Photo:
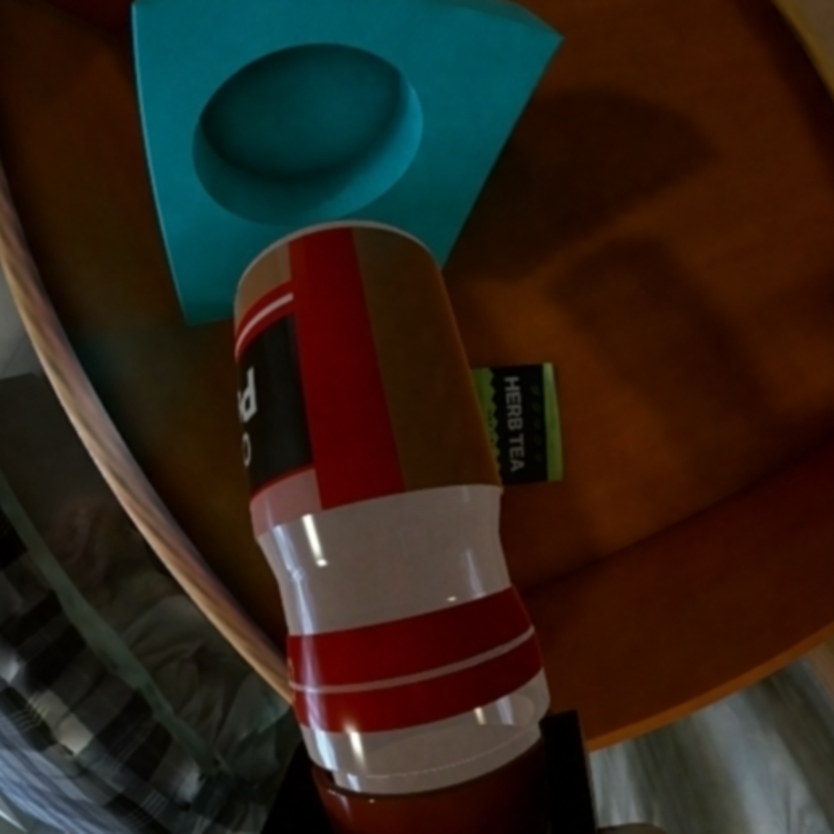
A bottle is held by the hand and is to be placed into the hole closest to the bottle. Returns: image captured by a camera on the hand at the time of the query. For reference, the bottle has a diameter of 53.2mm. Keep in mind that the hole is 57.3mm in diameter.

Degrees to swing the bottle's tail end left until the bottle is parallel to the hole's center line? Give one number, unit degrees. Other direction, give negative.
-3.3
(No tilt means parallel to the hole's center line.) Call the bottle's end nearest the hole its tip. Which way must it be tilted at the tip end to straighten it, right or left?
left
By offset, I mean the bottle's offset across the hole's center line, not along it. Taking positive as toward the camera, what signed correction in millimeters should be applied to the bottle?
+28.1 mm
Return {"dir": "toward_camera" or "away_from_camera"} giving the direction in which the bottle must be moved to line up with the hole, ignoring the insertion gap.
{"dir": "toward_camera"}
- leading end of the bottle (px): (337,287)
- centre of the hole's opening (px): (309,145)
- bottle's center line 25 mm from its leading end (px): (350,369)
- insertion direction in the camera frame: [-0.28, -0.94, 0.20]
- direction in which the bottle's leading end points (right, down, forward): [-0.23, -0.95, 0.21]
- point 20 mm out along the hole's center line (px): (319,190)
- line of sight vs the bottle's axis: 51.5°
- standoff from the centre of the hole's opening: 26.9 mm
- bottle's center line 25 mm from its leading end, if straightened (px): (356,367)
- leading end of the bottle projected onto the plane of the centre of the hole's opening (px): (321,220)
